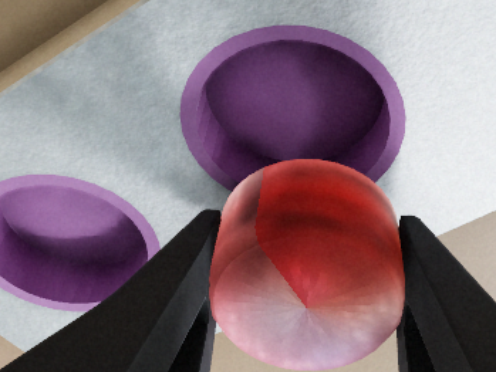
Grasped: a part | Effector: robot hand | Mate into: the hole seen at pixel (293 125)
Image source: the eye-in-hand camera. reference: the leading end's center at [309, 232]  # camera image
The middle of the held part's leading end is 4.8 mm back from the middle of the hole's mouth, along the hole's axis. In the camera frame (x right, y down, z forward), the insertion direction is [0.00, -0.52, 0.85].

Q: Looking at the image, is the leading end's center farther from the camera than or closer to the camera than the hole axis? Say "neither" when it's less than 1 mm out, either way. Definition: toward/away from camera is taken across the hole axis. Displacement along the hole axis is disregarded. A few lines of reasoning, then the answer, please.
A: Leading end at [309, 232], hole at [293, 125]
Gap along the axis ≈ 4.8 mm
Pushed straight in, it lands at [310, 213]
Its miss has a component of 87.7 px farther from the camera
Scale that way ≈ 4.29 px/mm
Offset = 87.7 / 4.29 = 20.4 mm
Final answer: farther
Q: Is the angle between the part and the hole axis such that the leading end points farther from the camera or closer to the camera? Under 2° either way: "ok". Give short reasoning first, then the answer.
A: If it were straight, the part would be seen about 46° from end-on
It's seen about 42° from end-on
Its rear end leans 46 - 42 = 4° closer to the camera, so its leading end points farther from the camera
Final answer: farther
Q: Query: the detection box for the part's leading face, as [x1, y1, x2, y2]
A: [220, 158, 398, 297]
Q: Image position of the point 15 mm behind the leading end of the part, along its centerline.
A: [307, 297]
